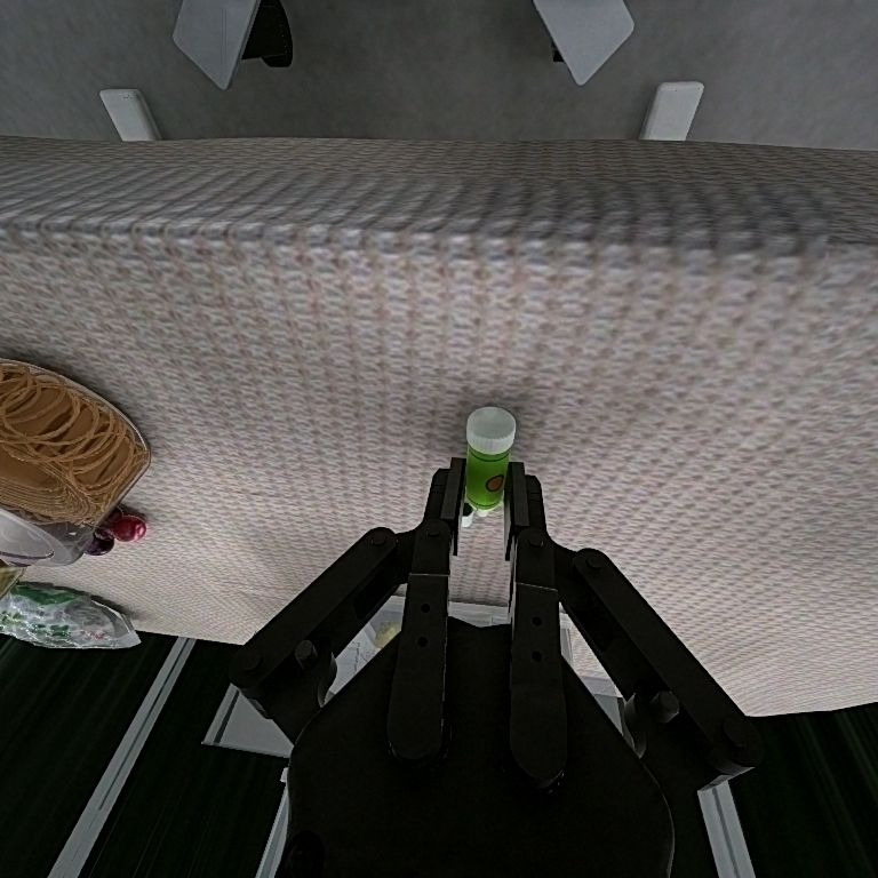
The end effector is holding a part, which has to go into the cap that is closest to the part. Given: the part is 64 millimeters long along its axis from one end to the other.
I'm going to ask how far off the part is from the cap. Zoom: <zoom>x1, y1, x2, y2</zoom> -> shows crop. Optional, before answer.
<zoom>420, 460, 540, 580</zoom>
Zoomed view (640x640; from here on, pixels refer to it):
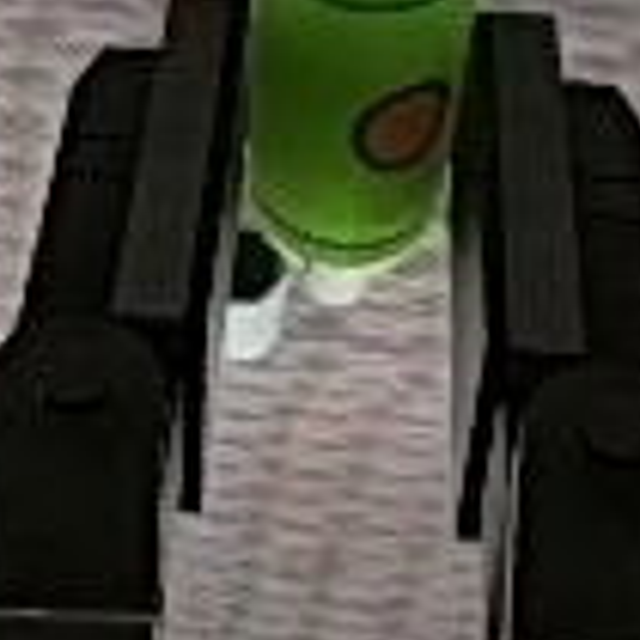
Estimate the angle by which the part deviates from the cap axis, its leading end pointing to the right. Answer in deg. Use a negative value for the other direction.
-1
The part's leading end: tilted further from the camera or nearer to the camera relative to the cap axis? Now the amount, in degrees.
0°
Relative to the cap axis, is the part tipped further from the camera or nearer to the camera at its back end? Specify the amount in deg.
0°
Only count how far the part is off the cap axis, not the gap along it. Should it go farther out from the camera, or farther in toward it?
Farther out from the camera, 5 mm.
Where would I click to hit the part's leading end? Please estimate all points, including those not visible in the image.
[333, 277]
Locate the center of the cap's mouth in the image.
[239, 266]
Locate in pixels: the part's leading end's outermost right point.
[367, 280]
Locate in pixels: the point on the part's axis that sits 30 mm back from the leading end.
[353, 86]
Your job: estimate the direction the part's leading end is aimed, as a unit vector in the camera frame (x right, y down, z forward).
[0.03, 0.68, 0.73]
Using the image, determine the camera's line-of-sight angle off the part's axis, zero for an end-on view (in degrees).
32°
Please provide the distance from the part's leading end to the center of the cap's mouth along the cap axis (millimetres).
8 mm
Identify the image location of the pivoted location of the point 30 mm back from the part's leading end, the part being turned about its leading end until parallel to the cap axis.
[350, 88]
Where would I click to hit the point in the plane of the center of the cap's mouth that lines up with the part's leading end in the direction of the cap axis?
[329, 320]
